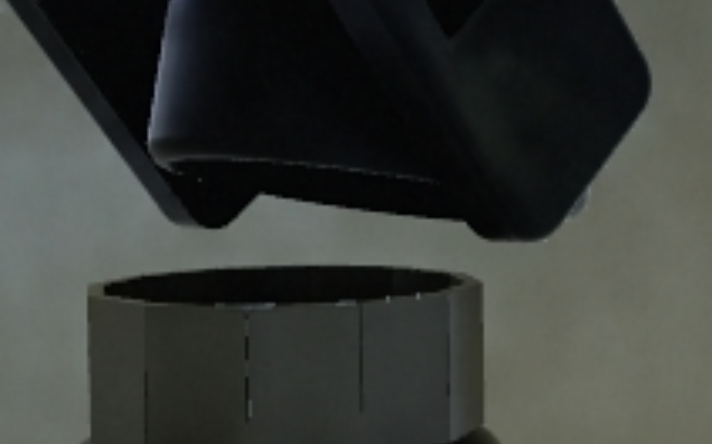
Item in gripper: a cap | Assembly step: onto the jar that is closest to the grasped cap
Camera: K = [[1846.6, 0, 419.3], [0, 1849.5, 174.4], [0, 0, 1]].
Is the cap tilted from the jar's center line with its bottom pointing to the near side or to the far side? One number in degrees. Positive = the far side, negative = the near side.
-9

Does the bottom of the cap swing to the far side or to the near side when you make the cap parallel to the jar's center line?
Far side

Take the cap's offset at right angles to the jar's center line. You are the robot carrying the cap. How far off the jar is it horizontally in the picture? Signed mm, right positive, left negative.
+8.0 mm

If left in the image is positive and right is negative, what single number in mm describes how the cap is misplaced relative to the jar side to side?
-8.0 mm

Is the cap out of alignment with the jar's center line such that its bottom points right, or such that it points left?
Left

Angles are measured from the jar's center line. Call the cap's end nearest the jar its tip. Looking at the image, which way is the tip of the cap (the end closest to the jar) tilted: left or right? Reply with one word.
left

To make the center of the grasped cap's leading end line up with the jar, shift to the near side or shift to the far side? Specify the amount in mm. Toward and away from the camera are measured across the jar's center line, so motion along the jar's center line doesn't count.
Unclear from this view: probably between 11.0 mm to the near side and 2.0 mm to the far side. I'd look again from closer, or from another side.
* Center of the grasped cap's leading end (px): (365, 193)
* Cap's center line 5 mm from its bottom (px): (372, 143)
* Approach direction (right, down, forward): [0.02, 1.00, 0.05]
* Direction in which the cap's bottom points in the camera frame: [-0.13, 0.99, -0.11]
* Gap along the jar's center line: 7.9 mm
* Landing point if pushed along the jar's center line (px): (367, 274)
